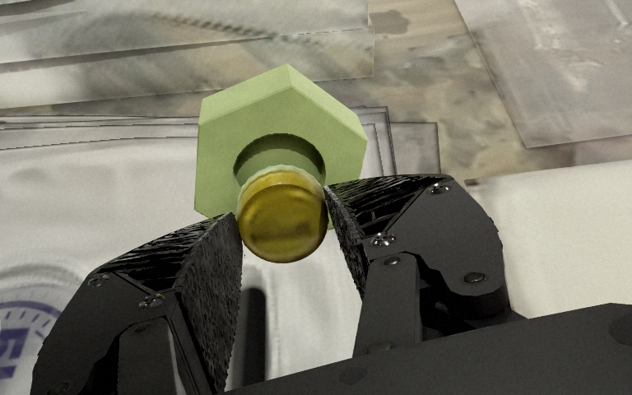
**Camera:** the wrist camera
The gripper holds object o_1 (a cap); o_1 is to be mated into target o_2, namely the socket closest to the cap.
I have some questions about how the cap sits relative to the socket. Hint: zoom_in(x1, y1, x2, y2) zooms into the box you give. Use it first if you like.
zoom_in(200, 90, 370, 260)
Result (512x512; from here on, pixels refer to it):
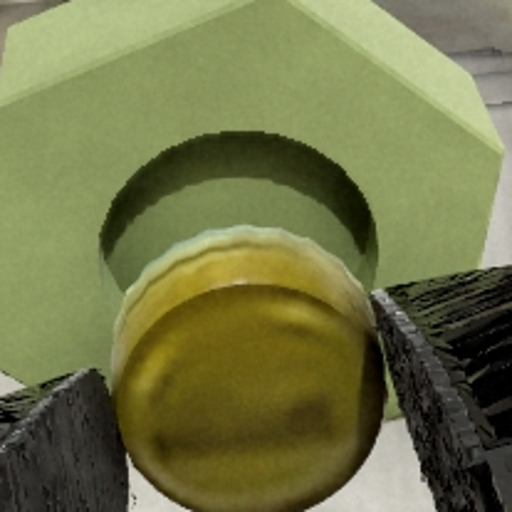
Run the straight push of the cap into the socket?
Not yet. Tilt the cap's tail end 6° to the far side, pivoting on its leading end. Shift the cap 1.6 mm to the near side. Then guide it straight in.
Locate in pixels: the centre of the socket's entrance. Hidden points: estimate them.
(239, 259)
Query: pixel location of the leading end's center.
(245, 349)
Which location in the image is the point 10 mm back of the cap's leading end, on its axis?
(250, 391)
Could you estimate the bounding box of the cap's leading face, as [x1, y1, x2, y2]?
[111, 224, 378, 467]
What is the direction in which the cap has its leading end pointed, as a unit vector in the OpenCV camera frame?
[-0.10, -0.41, 0.91]
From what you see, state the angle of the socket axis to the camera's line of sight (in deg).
28°
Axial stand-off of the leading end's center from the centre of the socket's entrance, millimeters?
17.3 mm
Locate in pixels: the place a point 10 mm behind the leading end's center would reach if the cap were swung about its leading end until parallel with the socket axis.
(251, 400)
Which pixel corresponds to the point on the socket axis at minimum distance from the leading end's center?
(248, 336)
